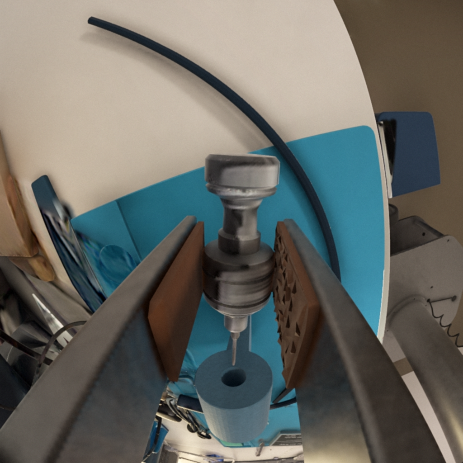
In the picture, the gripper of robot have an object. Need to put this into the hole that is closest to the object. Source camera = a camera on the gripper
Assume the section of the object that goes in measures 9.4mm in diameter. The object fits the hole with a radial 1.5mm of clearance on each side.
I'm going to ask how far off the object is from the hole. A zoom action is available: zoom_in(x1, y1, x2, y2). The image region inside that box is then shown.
zoom_in(180, 290, 290, 400)
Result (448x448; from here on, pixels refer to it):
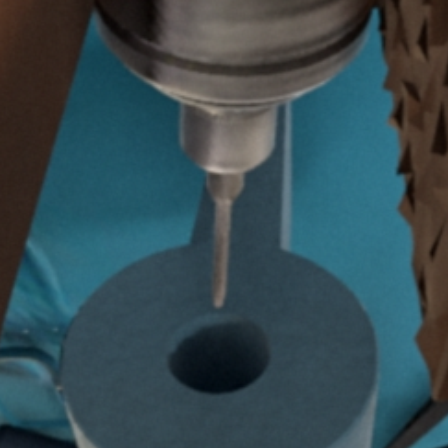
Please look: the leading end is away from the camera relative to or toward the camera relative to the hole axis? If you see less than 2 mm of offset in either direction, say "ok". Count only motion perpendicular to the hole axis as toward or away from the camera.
Away
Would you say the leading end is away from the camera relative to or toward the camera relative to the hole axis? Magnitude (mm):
Away, 3.4 mm
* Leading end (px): (217, 305)
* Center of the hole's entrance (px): (218, 352)
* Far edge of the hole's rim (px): (215, 313)
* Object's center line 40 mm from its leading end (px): (232, 41)
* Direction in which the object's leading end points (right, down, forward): [-0.03, 0.94, 0.35]
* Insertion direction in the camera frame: [0.05, 0.93, 0.35]
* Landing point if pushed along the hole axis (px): (220, 330)
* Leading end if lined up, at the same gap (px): (216, 328)
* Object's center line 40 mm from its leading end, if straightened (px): (196, 42)
